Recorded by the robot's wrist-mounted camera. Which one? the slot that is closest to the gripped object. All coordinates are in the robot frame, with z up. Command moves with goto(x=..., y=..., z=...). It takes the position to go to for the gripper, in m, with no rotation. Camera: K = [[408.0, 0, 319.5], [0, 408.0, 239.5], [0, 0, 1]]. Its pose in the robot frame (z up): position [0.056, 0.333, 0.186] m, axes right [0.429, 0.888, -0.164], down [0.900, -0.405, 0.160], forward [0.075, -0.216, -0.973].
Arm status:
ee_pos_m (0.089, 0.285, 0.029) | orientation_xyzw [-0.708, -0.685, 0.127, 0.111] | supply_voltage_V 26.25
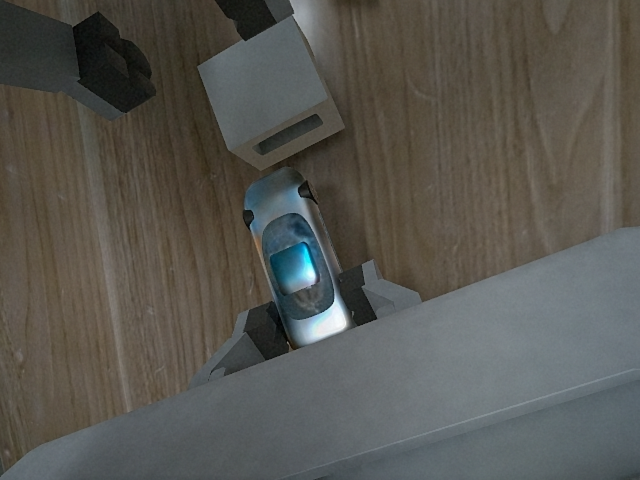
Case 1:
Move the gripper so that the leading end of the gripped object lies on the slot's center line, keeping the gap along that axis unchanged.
goto(x=0.091, y=0.298, z=0.023)
